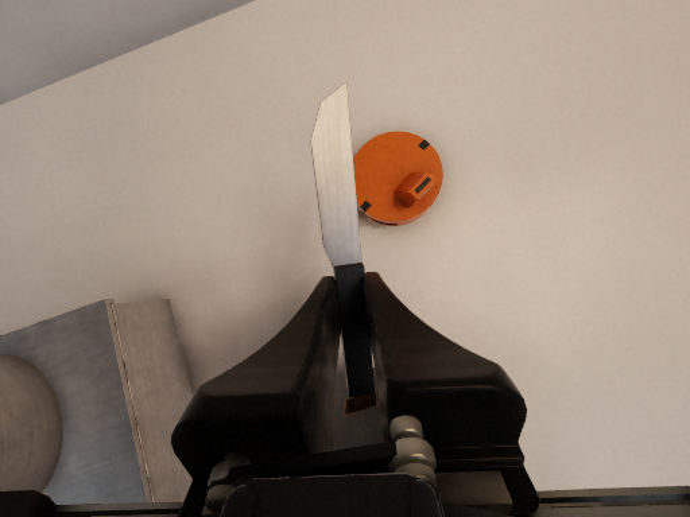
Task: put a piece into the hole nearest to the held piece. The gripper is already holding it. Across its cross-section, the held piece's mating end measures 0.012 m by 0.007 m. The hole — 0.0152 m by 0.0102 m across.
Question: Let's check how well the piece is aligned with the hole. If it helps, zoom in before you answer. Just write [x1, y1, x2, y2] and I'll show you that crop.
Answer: [280, 280, 420, 420]
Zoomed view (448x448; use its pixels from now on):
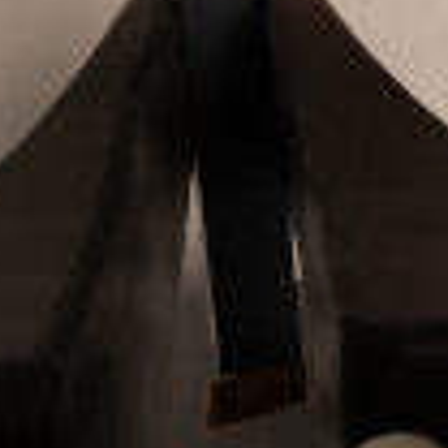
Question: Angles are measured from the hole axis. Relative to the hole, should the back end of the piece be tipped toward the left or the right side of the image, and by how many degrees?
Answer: Toward the left side, 12.8 degrees
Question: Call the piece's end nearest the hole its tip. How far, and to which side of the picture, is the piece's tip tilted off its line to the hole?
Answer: 12.8° to the left
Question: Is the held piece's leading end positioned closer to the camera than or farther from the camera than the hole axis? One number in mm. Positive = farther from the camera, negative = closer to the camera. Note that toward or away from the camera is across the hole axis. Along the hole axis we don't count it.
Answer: -0.9
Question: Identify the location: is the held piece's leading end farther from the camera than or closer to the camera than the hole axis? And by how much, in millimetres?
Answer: 0.9 mm closer
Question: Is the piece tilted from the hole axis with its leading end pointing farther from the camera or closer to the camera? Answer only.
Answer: farther
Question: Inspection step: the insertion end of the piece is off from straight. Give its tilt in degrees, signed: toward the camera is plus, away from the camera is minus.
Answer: -10.3°
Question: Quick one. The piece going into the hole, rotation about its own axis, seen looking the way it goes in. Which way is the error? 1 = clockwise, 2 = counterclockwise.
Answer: 2
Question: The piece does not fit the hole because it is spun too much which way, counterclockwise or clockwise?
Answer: counterclockwise
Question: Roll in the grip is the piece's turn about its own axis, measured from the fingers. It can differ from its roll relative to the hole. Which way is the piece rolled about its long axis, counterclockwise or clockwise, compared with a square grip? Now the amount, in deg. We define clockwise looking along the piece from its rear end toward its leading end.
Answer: 11.0 deg counterclockwise
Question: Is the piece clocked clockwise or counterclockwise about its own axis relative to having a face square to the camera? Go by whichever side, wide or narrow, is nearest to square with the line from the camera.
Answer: counterclockwise
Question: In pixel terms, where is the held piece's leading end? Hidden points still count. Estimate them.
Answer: [257, 353]
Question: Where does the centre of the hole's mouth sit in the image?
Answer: [257, 392]
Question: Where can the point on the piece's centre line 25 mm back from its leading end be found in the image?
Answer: [242, 204]
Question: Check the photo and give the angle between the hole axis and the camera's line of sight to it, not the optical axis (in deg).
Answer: 55.5
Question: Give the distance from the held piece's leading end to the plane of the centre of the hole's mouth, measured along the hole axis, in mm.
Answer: 6.2
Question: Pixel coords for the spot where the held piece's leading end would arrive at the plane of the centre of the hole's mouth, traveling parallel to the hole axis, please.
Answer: [271, 389]
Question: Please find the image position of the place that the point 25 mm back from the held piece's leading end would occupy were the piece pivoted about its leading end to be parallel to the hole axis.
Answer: [197, 201]
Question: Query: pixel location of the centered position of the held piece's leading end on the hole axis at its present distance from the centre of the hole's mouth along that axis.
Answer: [243, 355]
